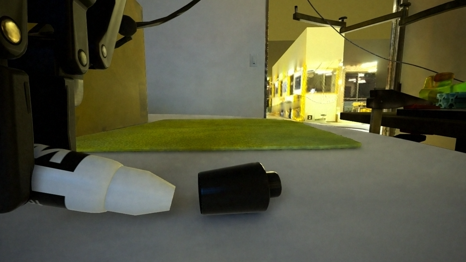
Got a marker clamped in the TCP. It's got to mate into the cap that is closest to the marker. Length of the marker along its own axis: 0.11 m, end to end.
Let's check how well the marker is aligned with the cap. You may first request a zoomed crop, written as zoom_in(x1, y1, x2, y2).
zoom_in(10, 32, 240, 262)
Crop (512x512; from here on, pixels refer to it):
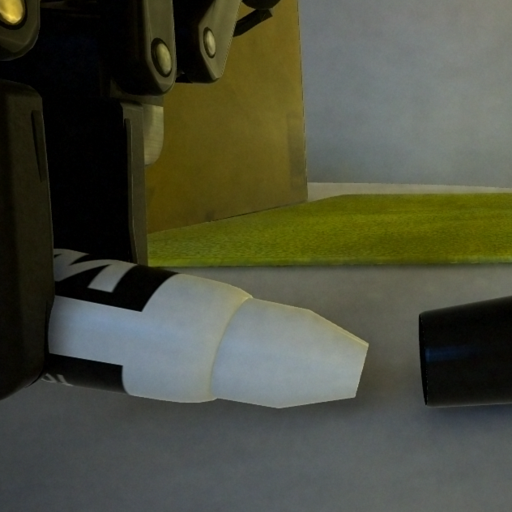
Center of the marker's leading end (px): (361, 369)
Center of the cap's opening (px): (424, 358)
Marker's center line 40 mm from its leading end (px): (73, 315)
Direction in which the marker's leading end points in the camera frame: [0.95, 0.25, 0.18]

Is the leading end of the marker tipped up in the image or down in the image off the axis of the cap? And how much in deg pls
Down, 17°

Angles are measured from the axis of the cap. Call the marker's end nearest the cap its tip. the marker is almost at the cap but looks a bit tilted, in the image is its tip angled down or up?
its tip is angled down.

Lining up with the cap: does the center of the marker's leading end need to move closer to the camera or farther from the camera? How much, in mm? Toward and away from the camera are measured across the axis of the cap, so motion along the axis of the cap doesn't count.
Can't tell exactly from this view: probably between 2.0 mm closer and 9.0 mm farther. I'd look again from closer, or from another side.
